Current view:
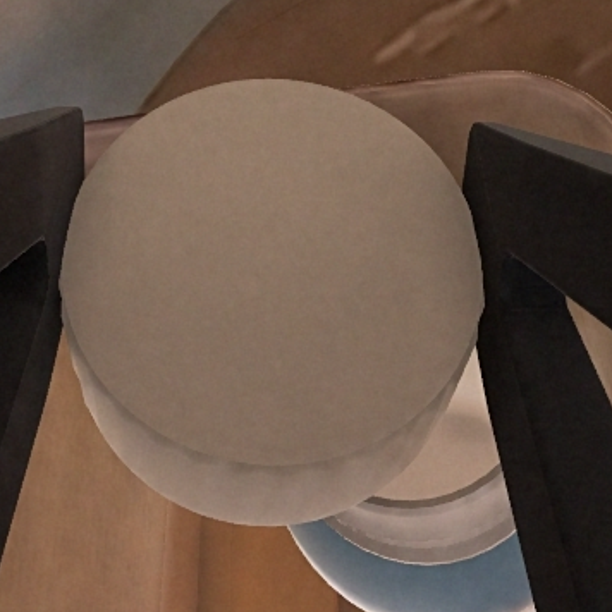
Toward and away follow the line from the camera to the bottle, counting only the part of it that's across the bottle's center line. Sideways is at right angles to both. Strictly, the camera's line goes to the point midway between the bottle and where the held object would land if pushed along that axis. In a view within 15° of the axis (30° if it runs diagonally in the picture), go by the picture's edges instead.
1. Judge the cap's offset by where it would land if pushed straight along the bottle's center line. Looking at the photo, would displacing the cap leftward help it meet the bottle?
No
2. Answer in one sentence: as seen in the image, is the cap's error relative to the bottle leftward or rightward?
Its error is leftward.
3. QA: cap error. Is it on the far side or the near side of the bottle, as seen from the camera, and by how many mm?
Far side, 6 mm
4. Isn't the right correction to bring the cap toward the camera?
Yes
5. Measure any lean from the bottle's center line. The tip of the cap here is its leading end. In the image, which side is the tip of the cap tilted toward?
Left
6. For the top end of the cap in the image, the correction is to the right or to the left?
left
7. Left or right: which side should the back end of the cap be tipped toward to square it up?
Left
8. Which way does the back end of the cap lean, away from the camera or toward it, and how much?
Away from the camera, 2 degrees.
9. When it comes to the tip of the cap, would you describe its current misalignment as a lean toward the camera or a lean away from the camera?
Toward
